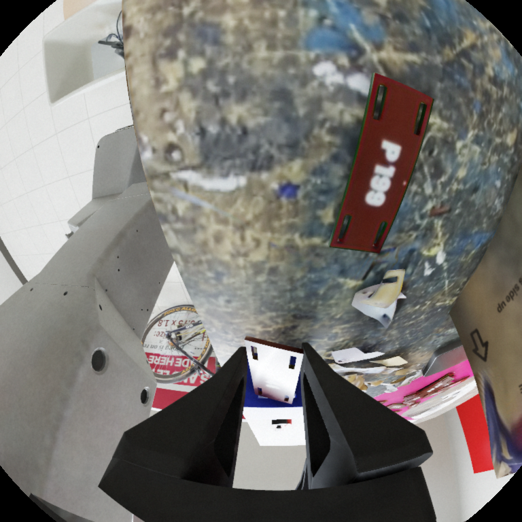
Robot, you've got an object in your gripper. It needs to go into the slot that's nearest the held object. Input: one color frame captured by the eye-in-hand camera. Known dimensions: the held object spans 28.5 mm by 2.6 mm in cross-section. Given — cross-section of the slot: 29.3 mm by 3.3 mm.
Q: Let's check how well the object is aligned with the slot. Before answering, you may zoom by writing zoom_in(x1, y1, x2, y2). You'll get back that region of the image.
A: zoom_in(230, 330, 330, 430)
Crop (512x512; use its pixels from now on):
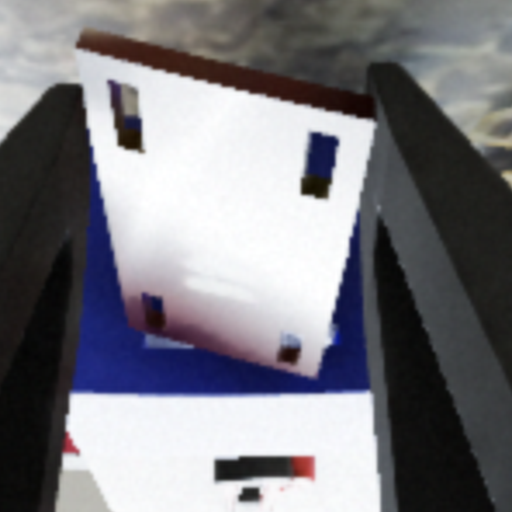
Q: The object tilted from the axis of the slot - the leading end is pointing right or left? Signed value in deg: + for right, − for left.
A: +1
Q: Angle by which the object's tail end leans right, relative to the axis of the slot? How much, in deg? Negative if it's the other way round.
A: -1
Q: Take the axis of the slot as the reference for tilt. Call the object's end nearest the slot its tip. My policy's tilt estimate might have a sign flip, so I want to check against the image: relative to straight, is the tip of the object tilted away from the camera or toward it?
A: The tip is tilted toward the camera.
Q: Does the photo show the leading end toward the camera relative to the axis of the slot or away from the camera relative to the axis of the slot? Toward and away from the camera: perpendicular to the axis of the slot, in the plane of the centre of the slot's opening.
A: toward
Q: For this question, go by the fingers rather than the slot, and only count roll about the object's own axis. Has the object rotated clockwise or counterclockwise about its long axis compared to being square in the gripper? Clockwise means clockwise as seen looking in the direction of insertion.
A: clockwise
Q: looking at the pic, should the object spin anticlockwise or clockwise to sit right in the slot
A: anticlockwise
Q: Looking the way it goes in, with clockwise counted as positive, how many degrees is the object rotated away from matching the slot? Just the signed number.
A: +17
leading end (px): (224, 346)
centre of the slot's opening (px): (242, 337)
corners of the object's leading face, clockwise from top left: (135, 313), (320, 362), (315, 378), (129, 327)
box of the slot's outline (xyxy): [143, 324, 340, 347]
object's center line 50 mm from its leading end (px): (225, 211)
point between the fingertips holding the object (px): (224, 121)
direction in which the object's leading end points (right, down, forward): [0.04, 0.79, 0.61]
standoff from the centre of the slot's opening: 2.6 mm
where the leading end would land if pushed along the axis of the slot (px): (223, 350)
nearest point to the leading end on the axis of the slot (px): (242, 332)
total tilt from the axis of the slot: 3 deg
